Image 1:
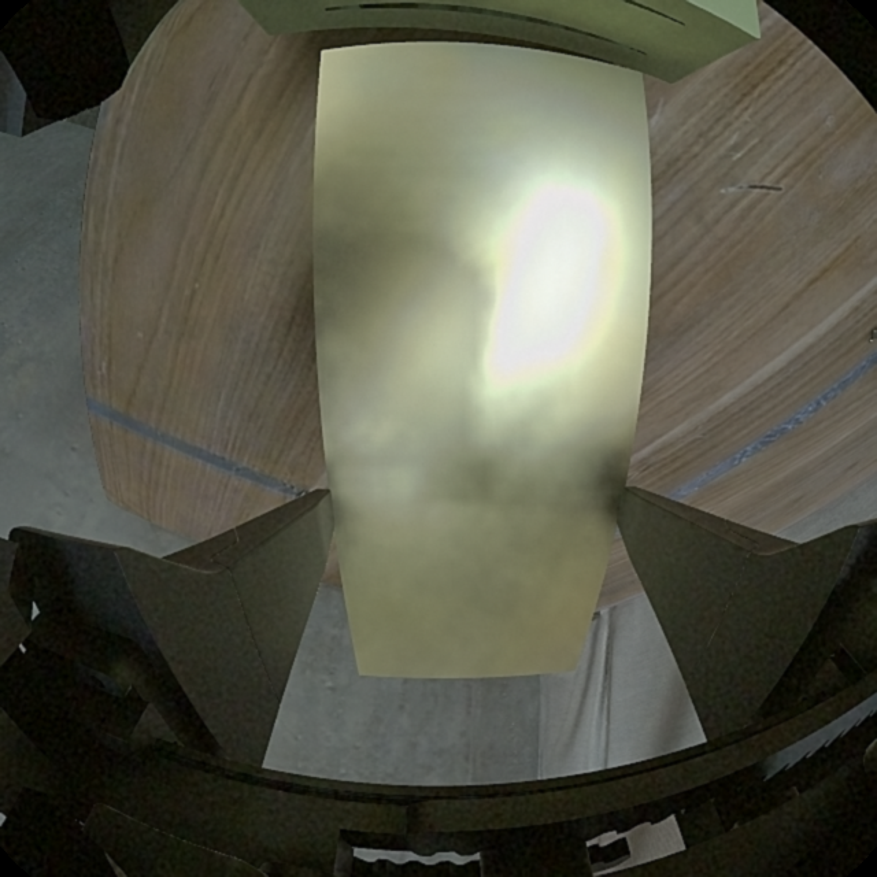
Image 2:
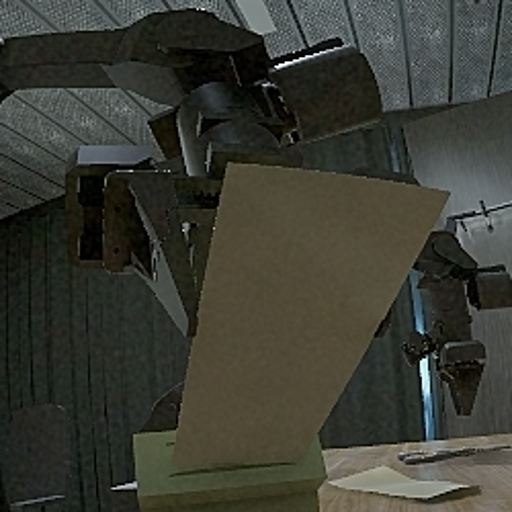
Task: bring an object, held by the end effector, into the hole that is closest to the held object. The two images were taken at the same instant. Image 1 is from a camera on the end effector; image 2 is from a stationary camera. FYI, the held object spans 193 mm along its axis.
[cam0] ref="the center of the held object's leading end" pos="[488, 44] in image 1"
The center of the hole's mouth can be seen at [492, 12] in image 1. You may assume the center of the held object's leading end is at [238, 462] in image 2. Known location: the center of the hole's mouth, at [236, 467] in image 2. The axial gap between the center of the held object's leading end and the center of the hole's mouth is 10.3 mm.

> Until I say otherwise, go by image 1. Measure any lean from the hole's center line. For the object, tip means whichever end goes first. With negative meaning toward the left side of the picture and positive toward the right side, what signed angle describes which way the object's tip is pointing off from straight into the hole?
-6°

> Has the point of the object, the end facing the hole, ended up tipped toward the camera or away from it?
Away from it

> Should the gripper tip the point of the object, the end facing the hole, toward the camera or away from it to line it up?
Toward the camera
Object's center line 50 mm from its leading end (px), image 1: [491, 226]
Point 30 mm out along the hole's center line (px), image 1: [482, 109]
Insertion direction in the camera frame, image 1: [0.10, -0.90, -0.43]
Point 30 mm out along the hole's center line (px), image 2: [242, 448]
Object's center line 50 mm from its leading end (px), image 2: [256, 417]
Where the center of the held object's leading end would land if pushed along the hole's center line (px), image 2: [236, 468]
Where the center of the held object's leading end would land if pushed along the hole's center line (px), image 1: [491, 13]

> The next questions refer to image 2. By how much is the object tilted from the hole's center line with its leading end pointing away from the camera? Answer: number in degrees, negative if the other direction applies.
-7

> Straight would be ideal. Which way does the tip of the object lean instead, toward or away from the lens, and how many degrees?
Toward the lens, 7°
